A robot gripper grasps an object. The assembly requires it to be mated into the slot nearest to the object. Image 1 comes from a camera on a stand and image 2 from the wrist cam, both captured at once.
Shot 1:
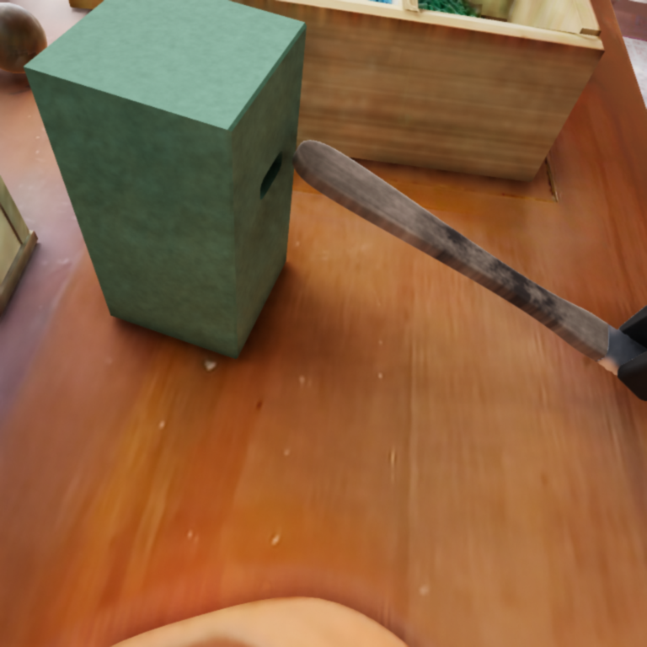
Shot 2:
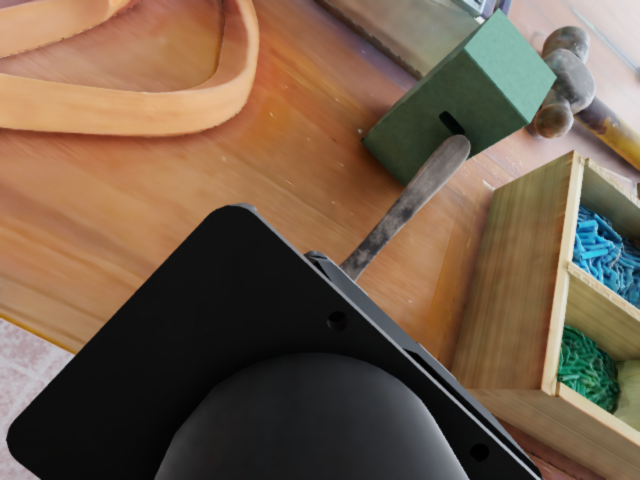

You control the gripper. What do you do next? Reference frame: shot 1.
Swing the object's tail end 14 degrees up in the image and 14 degrees towards the camera, pivoting on its leading end. Move the object 8 mm down in the image and 5 mm towards the camera. Then push it straight in.
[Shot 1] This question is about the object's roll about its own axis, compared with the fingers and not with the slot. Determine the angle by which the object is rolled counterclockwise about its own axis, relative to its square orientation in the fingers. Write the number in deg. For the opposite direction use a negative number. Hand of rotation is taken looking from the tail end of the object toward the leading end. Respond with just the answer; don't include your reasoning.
0
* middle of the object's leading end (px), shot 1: (296, 150)
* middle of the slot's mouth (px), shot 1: (271, 175)
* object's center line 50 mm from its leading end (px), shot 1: (453, 249)
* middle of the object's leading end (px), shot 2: (464, 139)
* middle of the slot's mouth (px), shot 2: (451, 124)
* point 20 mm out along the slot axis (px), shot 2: (434, 147)
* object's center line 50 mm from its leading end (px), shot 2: (398, 214)
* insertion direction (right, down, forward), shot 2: [0.55, -0.67, 0.50]
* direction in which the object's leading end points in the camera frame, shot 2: [0.66, -0.73, 0.18]
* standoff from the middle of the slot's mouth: 3 mm
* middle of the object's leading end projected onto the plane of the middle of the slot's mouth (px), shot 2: (467, 135)
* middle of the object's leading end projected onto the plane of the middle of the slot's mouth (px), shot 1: (284, 146)
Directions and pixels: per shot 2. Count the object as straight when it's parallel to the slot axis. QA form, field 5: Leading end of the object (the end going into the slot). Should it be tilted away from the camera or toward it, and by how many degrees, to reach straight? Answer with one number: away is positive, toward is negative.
19°
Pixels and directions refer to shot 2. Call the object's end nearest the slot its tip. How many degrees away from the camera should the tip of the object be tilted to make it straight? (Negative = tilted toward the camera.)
19°
